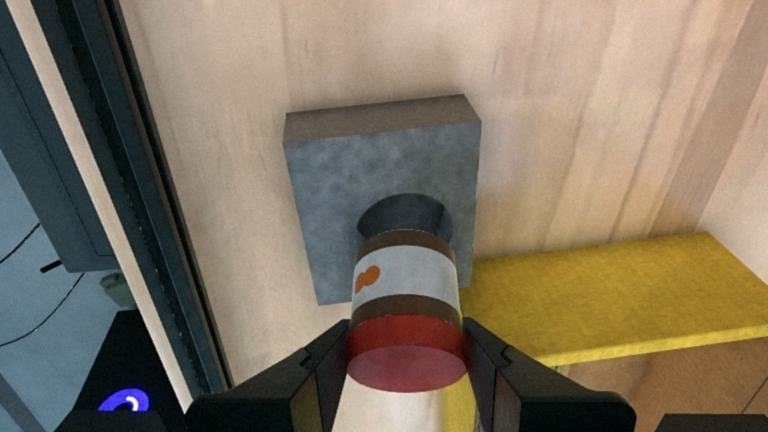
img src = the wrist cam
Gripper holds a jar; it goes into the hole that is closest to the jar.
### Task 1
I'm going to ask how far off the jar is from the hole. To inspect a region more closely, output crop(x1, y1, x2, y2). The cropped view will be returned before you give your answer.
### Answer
crop(290, 160, 560, 430)
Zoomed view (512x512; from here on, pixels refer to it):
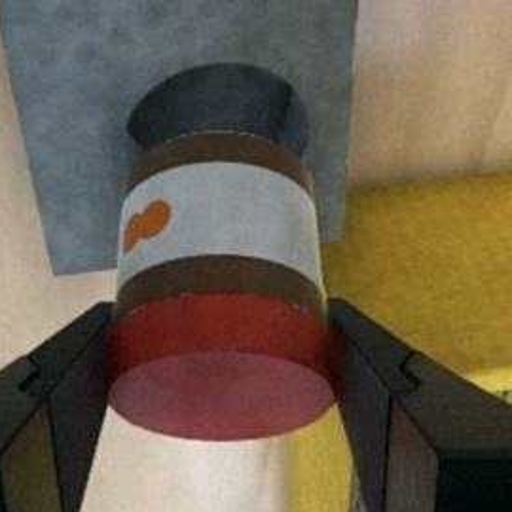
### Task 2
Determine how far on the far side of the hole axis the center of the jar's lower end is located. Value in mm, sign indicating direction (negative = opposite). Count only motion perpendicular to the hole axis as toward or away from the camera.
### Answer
6.4
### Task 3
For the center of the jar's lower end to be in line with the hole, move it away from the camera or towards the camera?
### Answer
towards
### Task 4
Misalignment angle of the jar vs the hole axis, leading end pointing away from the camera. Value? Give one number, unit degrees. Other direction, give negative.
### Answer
-11
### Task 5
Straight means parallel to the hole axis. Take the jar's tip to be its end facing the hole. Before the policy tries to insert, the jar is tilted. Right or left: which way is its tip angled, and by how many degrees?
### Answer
Right, 10 degrees
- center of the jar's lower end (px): (217, 184)
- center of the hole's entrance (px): (216, 141)
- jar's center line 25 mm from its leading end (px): (218, 279)
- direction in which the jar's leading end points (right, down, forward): [0.02, -0.76, 0.65]
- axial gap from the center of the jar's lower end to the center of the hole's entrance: 7.8 mm
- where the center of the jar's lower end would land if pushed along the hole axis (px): (212, 163)
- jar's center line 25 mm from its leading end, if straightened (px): (234, 262)
